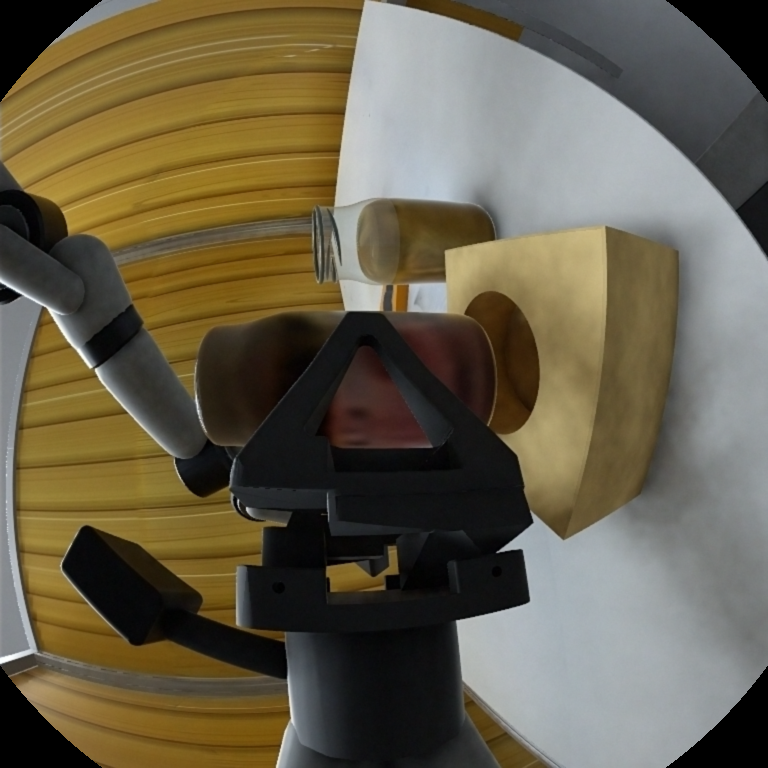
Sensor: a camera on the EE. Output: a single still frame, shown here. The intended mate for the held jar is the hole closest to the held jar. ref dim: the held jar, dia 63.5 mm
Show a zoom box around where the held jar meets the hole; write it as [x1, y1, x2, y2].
[150, 90, 610, 550]
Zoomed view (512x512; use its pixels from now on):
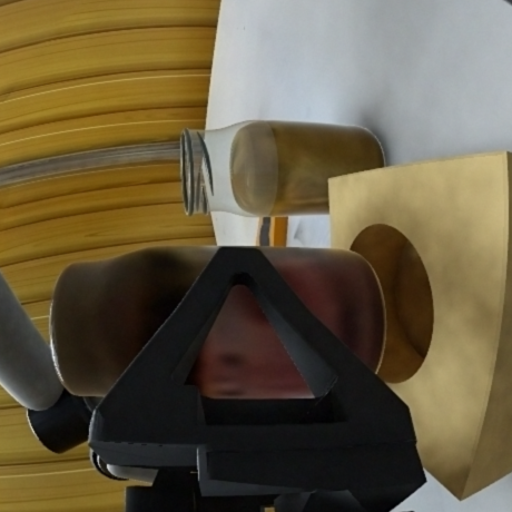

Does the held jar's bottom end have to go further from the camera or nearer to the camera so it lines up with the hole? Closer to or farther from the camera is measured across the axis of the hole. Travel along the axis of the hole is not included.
nearer

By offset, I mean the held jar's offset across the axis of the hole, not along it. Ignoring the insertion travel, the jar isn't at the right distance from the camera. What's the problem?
It's too far from the camera.

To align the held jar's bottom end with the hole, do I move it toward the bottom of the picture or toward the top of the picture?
up

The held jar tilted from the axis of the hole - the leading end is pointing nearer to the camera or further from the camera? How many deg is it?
nearer, 3 degrees

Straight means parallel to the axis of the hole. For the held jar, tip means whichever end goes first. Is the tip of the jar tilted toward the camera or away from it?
toward
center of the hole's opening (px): [380, 304]
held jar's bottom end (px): [356, 322]
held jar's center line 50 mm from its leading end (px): [241, 325]
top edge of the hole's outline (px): [367, 226]
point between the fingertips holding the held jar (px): [230, 308]
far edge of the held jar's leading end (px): [331, 325]
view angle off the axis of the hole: 56 degrees
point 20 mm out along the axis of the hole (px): [337, 310]
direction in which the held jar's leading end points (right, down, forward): [0.98, -0.02, 0.19]
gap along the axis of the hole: 5 mm
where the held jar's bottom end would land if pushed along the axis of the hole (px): [366, 321]
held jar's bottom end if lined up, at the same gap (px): [369, 305]
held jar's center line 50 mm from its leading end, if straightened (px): [244, 339]
